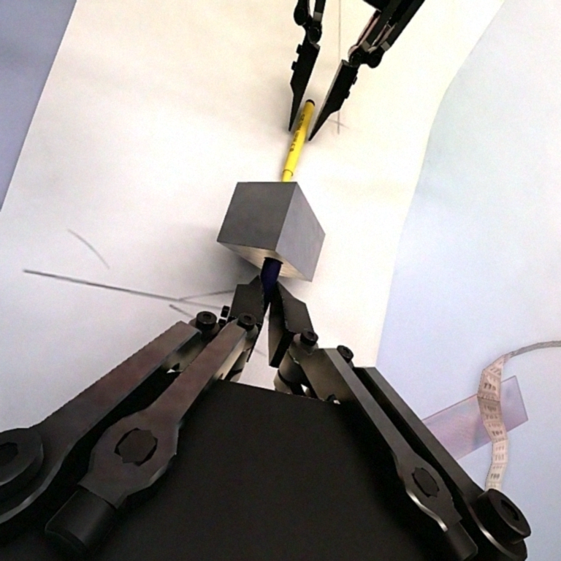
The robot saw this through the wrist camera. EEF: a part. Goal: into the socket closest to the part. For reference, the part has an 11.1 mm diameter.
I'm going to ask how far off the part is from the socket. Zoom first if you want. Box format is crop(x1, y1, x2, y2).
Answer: crop(230, 210, 330, 310)
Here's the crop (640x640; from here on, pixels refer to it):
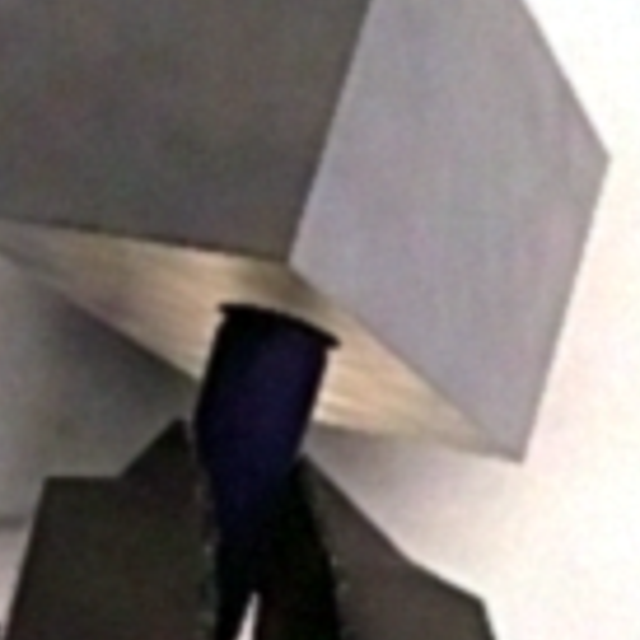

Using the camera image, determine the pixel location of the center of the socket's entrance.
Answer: (278, 326)

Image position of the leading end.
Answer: (276, 333)

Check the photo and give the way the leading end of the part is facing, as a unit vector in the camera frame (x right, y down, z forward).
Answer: [0.28, -0.95, 0.13]

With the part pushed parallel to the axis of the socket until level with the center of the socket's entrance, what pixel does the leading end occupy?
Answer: (283, 310)

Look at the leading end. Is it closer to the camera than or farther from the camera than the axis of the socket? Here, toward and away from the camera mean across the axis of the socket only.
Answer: Closer
